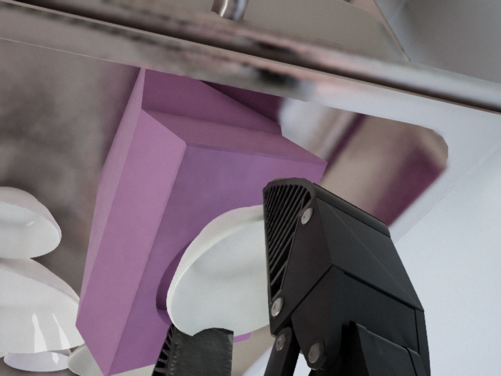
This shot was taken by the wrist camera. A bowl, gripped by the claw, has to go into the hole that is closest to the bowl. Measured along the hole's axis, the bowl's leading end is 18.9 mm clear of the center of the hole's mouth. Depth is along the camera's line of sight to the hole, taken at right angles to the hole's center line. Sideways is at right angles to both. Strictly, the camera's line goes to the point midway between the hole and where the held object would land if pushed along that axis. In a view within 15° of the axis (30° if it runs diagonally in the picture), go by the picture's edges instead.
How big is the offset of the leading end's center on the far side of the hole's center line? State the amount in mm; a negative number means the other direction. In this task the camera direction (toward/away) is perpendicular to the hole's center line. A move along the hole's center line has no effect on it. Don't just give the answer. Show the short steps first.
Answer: Leading end at (234, 239), hole at (213, 277)
Gap along the axis ≈ 18.9 mm
Pushed straight in, it lands at (209, 216)
Its miss has a component of 44.7 px closer to the camera
Scale that way ≈ 1.33 px/mm
Offset = 44.7 / 1.33 = 33.6 mm
Answer: -33.6
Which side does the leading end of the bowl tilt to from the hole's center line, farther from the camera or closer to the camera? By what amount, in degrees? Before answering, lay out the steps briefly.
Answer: Leading end at (234, 239)
20 mm back along its center line: (253, 274)
If it were straight, that would be at (264, 266)
The difference has a component of 0.3 px closer to the camera
At about 1.4 px/mm, that's 0.3 / 1.4 = 0.2 mm
Its rear end leans asin(0.2 / 20) = 1° that way, so its leading end points farther from the camera
Answer: 1 deg farther
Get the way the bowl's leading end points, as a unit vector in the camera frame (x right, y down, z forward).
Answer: [-0.40, -0.62, 0.67]
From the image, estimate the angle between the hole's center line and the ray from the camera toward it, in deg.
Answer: 54
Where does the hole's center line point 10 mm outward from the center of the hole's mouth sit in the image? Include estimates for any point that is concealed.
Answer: (224, 289)
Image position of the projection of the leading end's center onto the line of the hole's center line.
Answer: (235, 300)
